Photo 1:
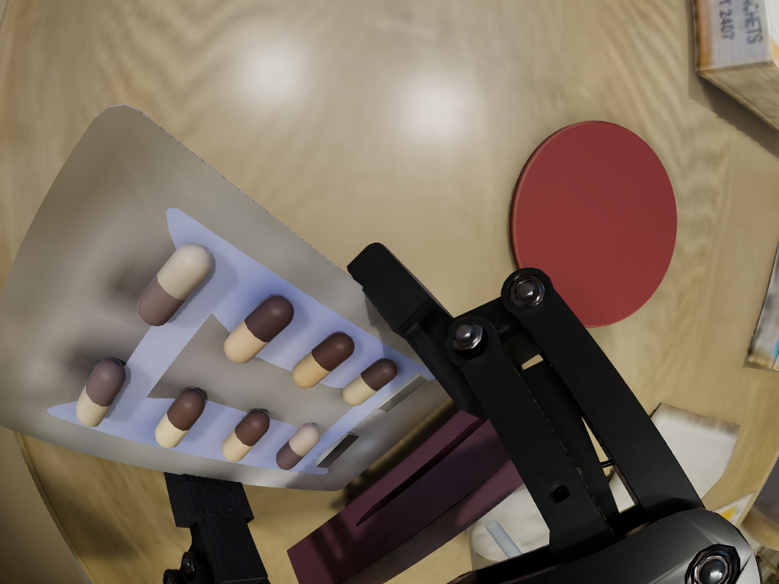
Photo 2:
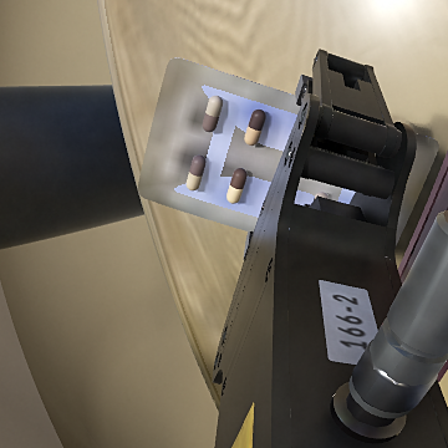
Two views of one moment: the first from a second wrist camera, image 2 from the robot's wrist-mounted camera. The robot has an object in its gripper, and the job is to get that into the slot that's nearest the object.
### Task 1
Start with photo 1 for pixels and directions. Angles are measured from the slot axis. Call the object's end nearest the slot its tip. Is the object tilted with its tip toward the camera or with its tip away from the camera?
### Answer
It's tilted 6° with its tip away from the camera.

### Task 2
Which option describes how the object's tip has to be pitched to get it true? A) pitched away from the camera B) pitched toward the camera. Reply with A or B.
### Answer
B

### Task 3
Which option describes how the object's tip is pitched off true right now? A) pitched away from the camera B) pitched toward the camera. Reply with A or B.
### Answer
A

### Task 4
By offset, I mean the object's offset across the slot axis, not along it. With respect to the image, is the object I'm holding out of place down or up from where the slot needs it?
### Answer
up

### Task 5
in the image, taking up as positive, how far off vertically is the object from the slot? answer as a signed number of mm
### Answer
+9.4 mm

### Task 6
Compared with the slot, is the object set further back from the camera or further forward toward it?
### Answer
Further back

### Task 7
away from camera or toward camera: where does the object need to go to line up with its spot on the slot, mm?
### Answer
toward camera, 7.3 mm

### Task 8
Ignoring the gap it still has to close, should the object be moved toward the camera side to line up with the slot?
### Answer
Yes

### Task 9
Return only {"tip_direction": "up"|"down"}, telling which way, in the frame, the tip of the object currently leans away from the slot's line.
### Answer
{"tip_direction": "up"}

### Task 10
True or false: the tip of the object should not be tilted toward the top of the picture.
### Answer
True

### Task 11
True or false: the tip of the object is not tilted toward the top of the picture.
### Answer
False
